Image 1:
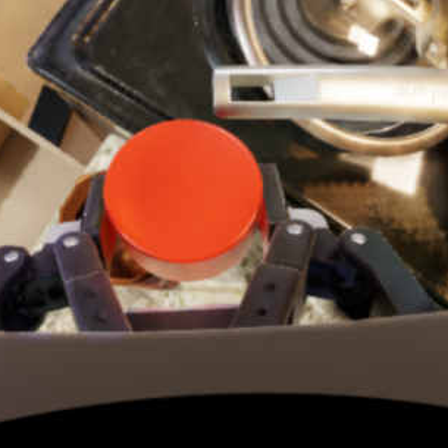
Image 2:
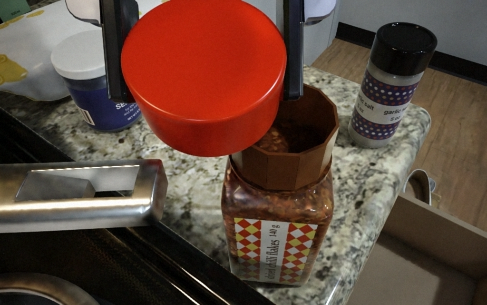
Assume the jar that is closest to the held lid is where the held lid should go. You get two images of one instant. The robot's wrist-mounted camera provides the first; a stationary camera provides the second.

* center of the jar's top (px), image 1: [114, 227]
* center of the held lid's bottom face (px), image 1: [187, 215]
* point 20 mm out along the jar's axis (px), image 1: [106, 225]
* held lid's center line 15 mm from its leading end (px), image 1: [184, 201]
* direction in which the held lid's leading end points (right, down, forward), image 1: [0.11, 0.37, 0.92]
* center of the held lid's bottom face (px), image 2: [211, 98]
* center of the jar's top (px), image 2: [283, 113]
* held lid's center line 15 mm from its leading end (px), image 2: [207, 75]
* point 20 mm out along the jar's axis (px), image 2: [286, 77]
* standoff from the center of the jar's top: 13.1 mm
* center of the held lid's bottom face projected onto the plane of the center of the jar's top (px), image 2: [214, 120]
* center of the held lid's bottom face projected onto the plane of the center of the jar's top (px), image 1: [187, 217]
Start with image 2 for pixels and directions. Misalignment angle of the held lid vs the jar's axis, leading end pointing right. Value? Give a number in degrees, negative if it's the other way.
-2
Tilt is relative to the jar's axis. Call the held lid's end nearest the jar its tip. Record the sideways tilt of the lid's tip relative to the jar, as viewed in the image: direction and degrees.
Left, 2°
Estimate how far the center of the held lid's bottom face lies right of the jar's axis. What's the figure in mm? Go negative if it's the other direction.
-30.7
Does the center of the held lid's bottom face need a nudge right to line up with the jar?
yes
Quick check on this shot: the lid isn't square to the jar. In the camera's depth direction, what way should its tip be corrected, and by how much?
Toward the camera, 16°
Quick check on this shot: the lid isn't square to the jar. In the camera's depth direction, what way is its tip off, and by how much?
Away from the camera, 16°
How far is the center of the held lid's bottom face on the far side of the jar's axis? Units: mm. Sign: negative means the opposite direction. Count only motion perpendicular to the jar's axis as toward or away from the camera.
-3.4
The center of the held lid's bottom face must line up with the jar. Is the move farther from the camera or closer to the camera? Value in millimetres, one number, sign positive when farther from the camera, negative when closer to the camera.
3.4
